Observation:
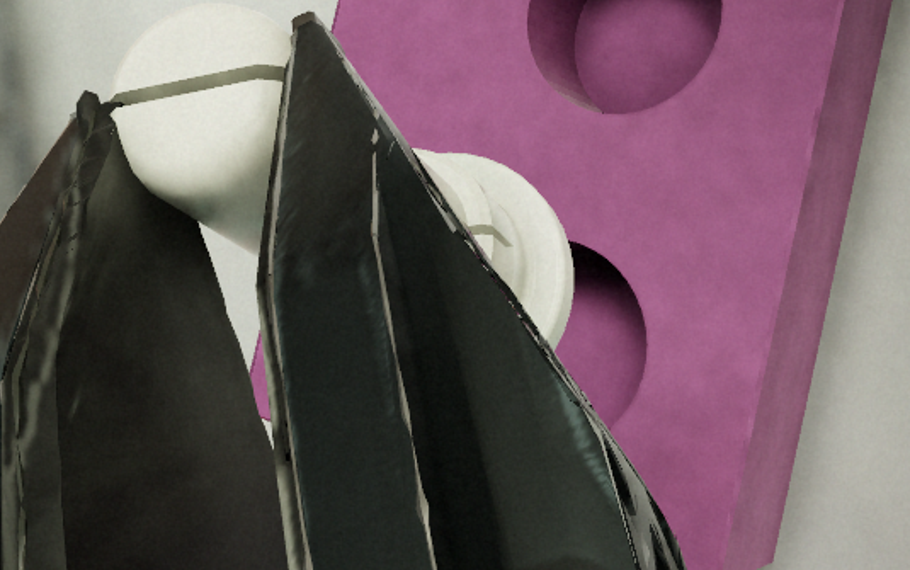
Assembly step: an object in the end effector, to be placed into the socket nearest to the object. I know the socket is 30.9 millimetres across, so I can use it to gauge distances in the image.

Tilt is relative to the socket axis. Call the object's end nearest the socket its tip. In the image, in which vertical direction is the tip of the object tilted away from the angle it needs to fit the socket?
Down

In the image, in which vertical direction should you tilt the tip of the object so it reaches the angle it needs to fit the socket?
Up

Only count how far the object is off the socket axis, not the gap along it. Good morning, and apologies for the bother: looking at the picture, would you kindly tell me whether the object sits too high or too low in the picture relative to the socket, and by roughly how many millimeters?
Too high, by 5.6 mm

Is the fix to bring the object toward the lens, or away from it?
Away from the lens, 15.0 mm.

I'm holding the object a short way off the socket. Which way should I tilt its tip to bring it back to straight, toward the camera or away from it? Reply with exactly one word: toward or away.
toward

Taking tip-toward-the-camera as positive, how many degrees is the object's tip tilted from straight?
-6 degrees
